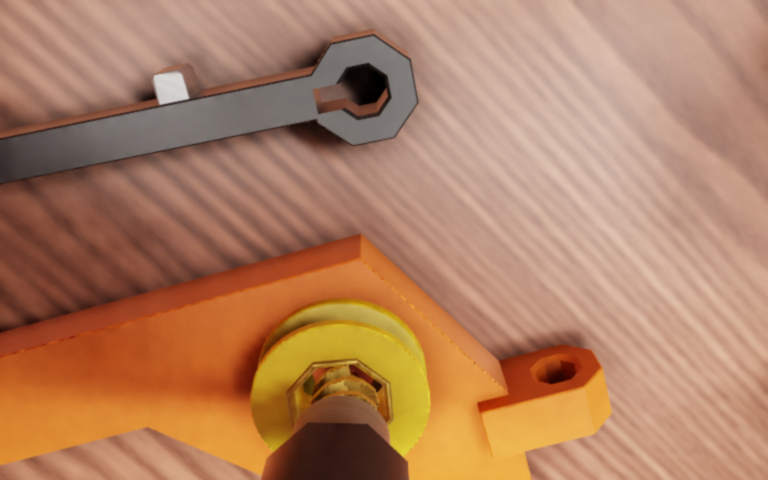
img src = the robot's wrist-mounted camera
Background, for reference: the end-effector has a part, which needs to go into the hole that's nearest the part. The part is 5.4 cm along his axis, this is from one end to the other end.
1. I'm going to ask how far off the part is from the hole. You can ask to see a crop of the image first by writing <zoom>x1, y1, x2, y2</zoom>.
<zoom>220, 190, 510, 480</zoom>
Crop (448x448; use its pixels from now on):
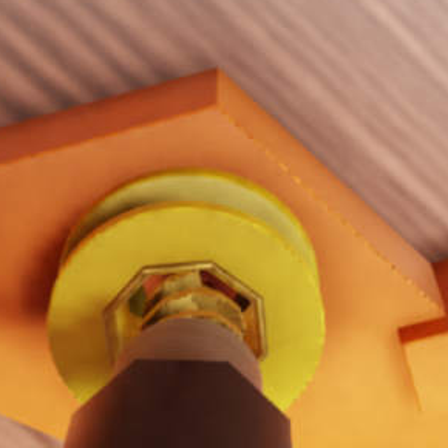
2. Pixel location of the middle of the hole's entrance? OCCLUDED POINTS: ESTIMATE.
(185, 334)
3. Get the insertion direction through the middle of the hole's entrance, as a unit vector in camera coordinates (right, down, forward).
[-0.02, -0.36, 0.93]
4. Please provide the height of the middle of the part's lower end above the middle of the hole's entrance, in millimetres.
2.0 mm
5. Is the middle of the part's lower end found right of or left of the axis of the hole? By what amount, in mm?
right, 0.8 mm
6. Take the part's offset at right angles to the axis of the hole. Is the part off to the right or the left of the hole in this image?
The right
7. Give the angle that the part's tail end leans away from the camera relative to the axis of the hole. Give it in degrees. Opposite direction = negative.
-4
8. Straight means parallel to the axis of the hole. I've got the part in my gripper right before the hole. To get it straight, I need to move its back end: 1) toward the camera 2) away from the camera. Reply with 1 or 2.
2
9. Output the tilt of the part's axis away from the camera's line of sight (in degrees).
28°
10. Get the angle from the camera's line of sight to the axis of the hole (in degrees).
34°
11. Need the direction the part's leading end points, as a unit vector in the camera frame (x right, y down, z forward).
[-0.01, -0.28, 0.96]
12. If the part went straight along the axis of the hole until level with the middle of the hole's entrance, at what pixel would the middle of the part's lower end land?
(194, 304)
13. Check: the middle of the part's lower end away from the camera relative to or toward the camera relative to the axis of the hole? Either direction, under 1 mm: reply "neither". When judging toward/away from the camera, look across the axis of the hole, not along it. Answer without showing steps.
toward
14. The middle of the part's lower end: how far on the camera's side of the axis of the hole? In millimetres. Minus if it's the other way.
4.4
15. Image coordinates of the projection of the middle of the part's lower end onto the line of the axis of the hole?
(185, 344)
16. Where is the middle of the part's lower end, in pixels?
(193, 313)
